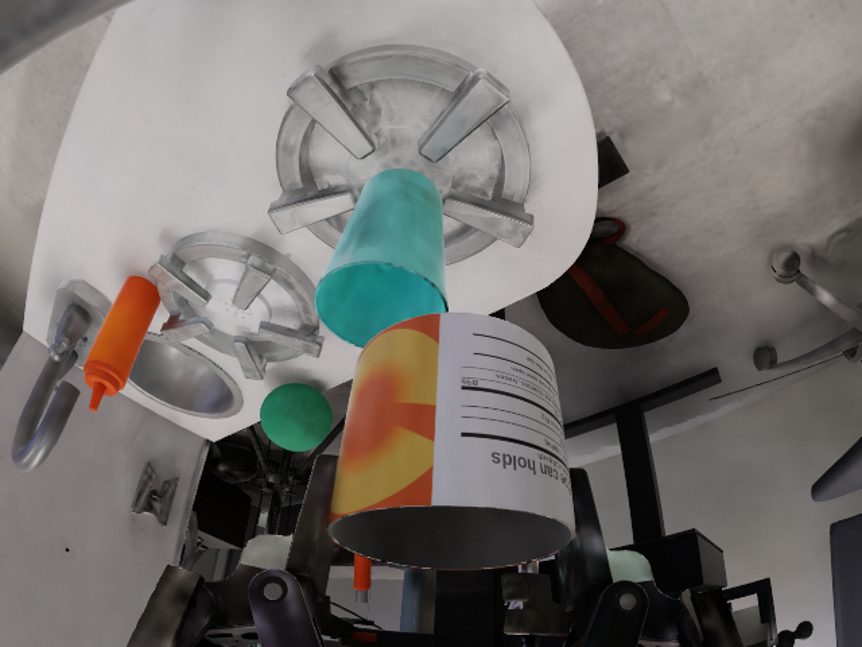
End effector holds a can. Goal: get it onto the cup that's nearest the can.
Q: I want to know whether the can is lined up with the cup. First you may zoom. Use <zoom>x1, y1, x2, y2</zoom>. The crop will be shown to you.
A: <zoom>250, 197, 700, 647</zoom>
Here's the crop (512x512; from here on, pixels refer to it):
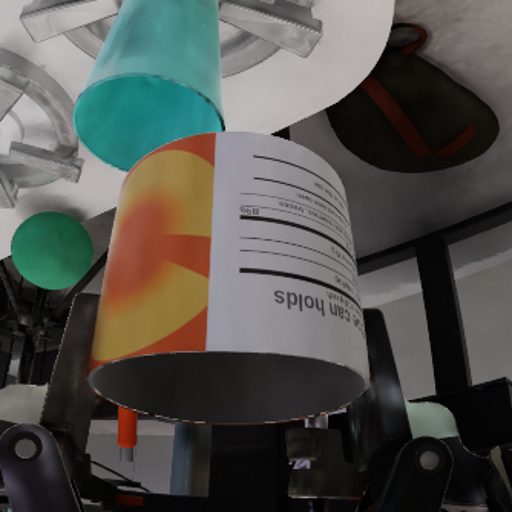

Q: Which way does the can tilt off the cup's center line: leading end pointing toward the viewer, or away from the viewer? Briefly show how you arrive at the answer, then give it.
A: Leading end at (232,208)
50 mm back along its center line: (228,377)
If it were straight, that would be at (225,381)
The difference has a component of 3.6 px toward the viewer
At about 1.03 px/mm, that's 3.6 / 1.03 = 3.5 mm
Its tail end leans asin(3.5 / 50) = 4° that way, so its leading end points away from the viewer
Final answer: away

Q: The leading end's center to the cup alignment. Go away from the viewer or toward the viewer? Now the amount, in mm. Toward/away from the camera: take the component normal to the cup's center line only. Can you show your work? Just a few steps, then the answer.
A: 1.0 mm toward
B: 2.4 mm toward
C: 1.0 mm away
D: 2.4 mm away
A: Leading end at (232,208), cup at (147,131)
Gap along the axis ≈ 23.7 mm
Pushed straight on, it lands at (234,145)
Its miss has a component of 4.9 px away from the viewer
Scale that way ≈ 2.06 px/mm
Offset = 4.9 / 2.06 = 2.4 mm
Final answer: B

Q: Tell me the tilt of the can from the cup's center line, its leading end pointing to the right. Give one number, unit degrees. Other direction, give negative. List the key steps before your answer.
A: Leading end at (232,208)
50 mm back along its center line: (228,377)
If it were straight, that would be at (225,381)
The difference has a component of 1.7 px to the right
At about 4.18 px/mm, that's 1.7 / 4.18 = 0.4 mm
Its tail end leans asin(0.4 / 50) = 0° that way
Final answer: 0

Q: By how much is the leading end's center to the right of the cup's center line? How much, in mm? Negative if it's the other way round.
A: 27.6
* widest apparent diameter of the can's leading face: 224 px
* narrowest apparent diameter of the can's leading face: 137 px
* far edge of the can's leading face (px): (219,264)
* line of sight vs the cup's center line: 50 degrees
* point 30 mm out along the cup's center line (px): (133,213)
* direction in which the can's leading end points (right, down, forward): [0.05, -0.72, 0.69]
